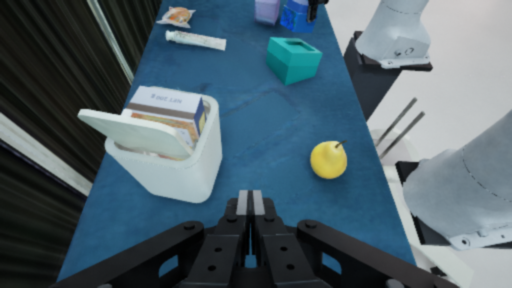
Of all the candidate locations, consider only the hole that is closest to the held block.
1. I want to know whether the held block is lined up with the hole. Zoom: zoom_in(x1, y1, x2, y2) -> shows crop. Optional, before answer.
zoom_in(250, 0, 350, 100)
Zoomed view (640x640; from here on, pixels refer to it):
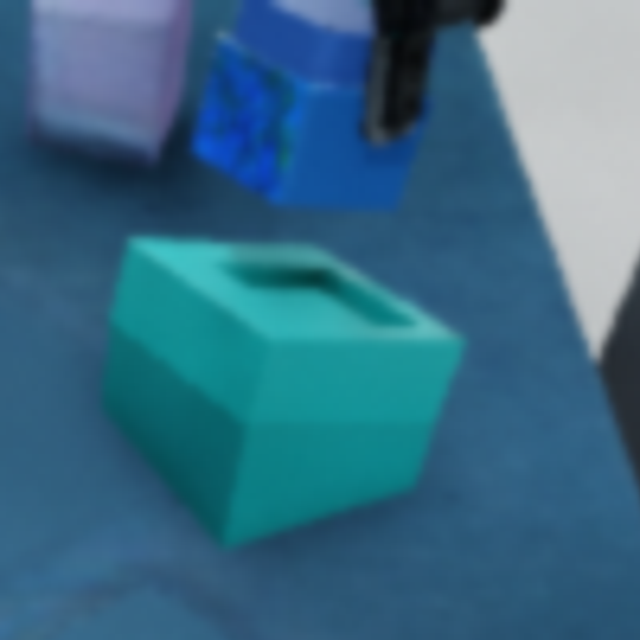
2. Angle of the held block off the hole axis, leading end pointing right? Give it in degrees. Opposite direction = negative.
0
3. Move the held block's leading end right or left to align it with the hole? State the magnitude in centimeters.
Hard to tell from this view: probably between 1.80 cm right and 2.90 cm right. A closer look or another angle would help.
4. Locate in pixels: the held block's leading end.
[293, 180]
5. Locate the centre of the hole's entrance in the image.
[315, 294]
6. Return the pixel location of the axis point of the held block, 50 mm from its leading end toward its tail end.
[332, 45]
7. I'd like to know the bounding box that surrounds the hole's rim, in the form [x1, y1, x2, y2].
[210, 263, 422, 326]
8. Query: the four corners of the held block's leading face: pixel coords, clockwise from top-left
[187, 149], [306, 156], [400, 211], [279, 207]
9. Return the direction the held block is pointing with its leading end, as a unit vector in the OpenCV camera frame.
[-0.20, 0.74, 0.64]
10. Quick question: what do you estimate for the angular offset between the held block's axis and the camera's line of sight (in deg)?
77°
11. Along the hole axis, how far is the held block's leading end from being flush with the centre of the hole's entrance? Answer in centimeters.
Unclear at this size: about 2.60 to 9.70 cm. A closer look would settle it.
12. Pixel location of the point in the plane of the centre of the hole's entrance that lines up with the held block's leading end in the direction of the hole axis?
[267, 269]
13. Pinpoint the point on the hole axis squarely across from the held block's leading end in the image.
[344, 204]
